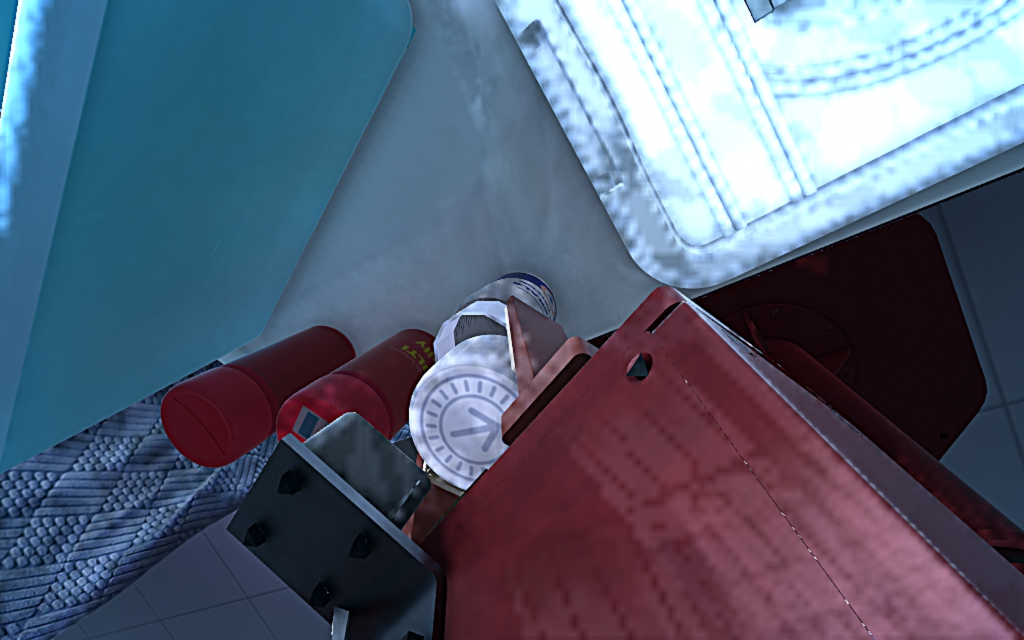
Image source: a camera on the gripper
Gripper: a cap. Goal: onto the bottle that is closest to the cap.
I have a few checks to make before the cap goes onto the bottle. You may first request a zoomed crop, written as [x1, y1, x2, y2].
[380, 220, 690, 530]
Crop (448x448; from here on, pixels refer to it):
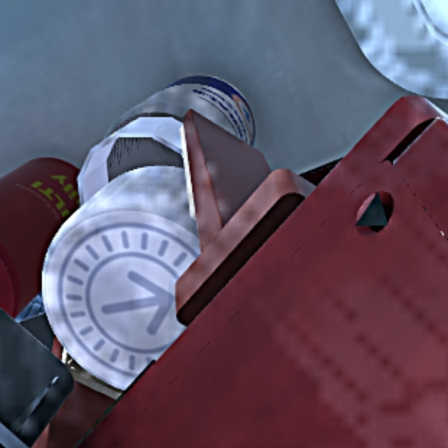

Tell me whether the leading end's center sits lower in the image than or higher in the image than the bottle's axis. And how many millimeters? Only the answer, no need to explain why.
2.6 mm lower

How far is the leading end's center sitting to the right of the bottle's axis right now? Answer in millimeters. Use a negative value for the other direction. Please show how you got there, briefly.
Leading end at [168, 256], bottle at [140, 196]
Gap along the axis ≈ 30.7 mm
Pushed straight on, it lands at [197, 210]
Its miss has a component of 57.1 px right
Scale that way ≈ 3.27 px/mm
Offset = 57.1 / 3.27 = 17.5 mm
So: 17.5

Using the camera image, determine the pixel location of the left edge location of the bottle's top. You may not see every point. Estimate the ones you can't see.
[77, 191]

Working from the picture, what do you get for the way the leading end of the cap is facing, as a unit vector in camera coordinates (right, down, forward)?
[0.24, -0.25, 0.94]

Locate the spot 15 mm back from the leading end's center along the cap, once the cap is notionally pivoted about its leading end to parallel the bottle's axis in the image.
[150, 285]

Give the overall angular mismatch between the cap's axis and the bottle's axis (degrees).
1
